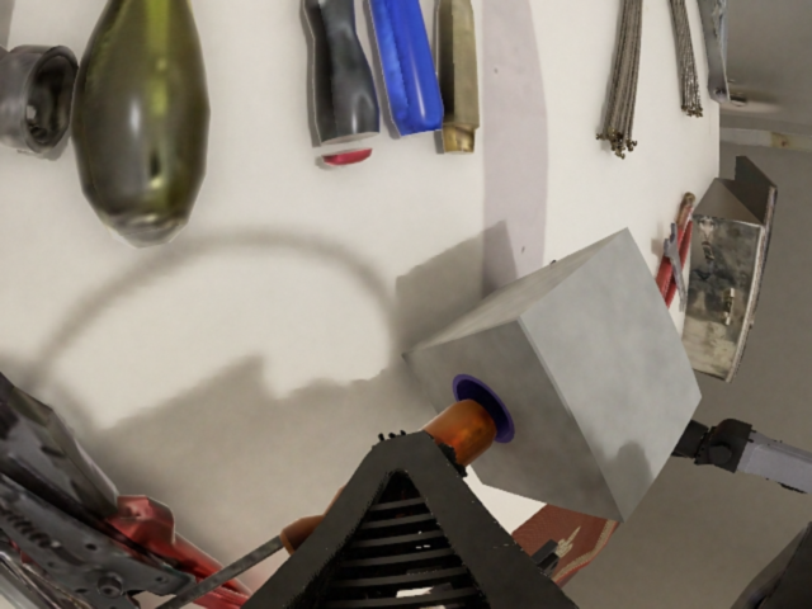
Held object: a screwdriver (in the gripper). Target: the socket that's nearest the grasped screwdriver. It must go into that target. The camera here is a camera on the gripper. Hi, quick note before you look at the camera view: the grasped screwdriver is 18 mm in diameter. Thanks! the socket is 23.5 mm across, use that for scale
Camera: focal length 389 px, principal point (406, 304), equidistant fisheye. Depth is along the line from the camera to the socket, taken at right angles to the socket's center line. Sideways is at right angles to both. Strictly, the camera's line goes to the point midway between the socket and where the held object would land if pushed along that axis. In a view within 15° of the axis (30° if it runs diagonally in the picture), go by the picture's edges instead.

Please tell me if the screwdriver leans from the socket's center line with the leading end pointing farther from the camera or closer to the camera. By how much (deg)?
closer, 2°

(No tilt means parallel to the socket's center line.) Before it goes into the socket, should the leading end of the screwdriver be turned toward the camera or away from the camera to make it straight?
away

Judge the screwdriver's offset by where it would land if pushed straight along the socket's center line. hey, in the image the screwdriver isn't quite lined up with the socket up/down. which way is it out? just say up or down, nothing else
down

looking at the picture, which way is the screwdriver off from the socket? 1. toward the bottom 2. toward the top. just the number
1

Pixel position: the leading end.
(480, 418)

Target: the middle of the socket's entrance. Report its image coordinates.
(482, 409)

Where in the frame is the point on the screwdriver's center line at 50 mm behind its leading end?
(343, 520)

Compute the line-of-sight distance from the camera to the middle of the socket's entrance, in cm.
12.3 cm

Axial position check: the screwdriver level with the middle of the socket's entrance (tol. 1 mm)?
no

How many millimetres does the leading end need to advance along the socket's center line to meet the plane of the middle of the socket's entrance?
3.1 mm

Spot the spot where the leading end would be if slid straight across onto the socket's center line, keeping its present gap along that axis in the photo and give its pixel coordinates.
(474, 415)
